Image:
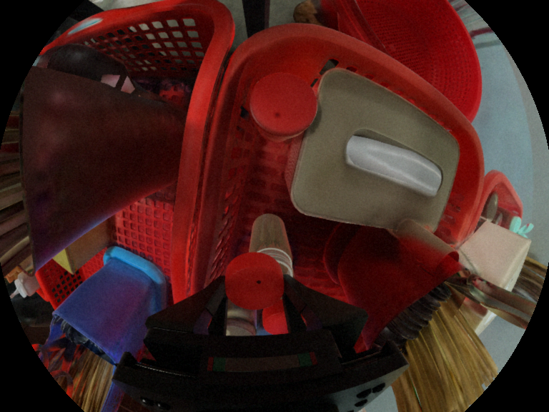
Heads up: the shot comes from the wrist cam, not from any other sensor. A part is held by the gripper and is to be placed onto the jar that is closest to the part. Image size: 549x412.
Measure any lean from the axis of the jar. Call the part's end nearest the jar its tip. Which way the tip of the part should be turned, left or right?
It should be turned to the right.
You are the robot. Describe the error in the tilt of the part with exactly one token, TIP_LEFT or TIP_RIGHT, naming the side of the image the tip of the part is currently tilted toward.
TIP_LEFT
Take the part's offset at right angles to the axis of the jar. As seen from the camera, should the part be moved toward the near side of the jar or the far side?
far
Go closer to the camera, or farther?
Farther.
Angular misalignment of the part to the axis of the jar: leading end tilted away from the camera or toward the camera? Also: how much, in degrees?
1 degree away
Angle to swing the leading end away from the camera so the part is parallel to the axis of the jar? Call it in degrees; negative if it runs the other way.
-1
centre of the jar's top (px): (271, 278)
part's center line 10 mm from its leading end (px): (254, 284)
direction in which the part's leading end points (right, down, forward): [-0.12, -0.29, 0.95]
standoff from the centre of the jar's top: 4.0 mm
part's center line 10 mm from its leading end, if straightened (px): (253, 284)
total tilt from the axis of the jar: 4 degrees
